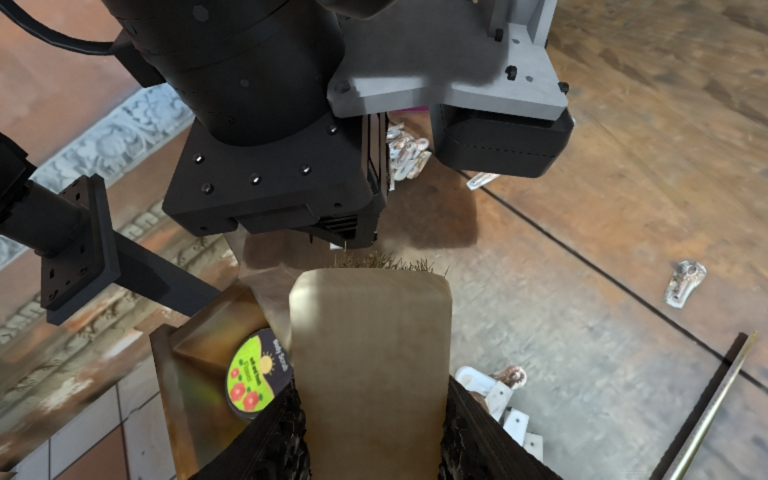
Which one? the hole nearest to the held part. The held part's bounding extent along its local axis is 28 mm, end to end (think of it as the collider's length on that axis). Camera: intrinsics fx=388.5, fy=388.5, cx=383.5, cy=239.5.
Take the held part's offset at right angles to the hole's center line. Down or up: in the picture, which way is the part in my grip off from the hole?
down
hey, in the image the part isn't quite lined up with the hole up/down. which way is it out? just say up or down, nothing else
down
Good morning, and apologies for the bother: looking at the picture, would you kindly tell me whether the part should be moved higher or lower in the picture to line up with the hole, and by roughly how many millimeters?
Higher, by 9.1 mm
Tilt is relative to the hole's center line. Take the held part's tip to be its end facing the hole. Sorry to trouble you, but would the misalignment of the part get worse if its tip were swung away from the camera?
No
